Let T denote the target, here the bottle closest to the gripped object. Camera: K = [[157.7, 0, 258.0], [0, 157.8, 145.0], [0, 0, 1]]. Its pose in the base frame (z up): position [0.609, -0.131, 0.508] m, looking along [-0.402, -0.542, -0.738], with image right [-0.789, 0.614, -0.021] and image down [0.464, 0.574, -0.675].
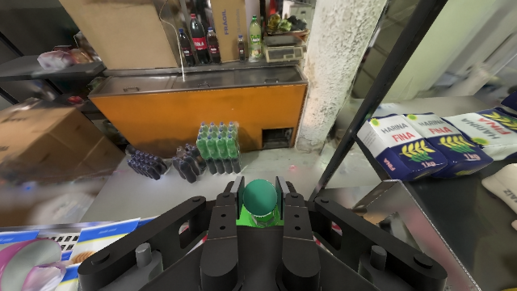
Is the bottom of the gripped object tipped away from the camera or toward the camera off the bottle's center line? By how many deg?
Away, 17 deg
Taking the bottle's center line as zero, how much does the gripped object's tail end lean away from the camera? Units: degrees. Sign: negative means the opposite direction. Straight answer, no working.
-17
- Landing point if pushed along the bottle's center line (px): x=260, y=207
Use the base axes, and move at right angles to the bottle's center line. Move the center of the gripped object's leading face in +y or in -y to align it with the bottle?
+y
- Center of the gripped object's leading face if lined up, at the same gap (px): x=263, y=201
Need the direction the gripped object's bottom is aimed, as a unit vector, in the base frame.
[-0.17, -0.24, -0.95]
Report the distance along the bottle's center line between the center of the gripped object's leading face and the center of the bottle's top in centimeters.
Hard to tell from this far: about 0.70 to 2.60 cm. A closer look would settle it.
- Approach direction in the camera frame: [0.02, 0.67, 0.74]
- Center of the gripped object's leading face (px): x=259, y=198
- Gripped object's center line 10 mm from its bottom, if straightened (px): x=259, y=194
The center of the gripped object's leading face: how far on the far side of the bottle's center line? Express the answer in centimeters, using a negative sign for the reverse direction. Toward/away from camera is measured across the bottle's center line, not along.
0.23
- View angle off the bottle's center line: 20 deg
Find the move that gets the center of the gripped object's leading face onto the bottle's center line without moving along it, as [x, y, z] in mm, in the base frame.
[-1.1, 3.8, 0.0]
